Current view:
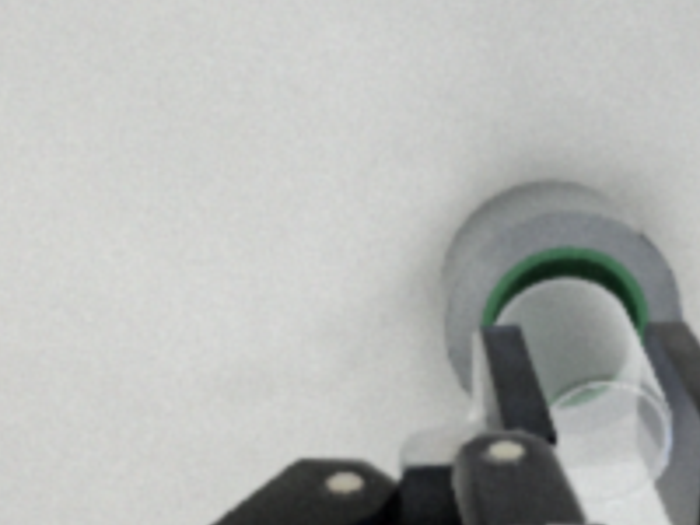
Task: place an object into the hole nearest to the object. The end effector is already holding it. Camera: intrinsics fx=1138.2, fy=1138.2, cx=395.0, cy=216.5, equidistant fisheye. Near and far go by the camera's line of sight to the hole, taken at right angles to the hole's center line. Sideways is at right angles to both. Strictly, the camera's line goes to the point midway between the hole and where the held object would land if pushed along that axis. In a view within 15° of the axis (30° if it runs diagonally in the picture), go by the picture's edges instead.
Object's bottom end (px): [561, 346]
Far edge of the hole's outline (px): [590, 391]
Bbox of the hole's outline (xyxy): [491, 257, 638, 397]
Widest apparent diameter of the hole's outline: 149 px
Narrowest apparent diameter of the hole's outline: 137 px
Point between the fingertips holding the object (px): [577, 379]
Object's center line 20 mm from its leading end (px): [584, 400]
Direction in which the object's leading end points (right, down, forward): [-0.03, -0.29, 0.96]
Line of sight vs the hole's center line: 22°
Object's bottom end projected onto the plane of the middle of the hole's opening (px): [556, 331]
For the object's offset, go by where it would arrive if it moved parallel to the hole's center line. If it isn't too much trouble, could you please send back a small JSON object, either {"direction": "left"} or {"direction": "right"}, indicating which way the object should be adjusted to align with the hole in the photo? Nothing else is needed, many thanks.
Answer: {"direction": "right"}
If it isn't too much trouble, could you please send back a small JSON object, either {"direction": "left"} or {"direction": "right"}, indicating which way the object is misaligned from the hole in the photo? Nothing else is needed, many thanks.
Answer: {"direction": "left"}
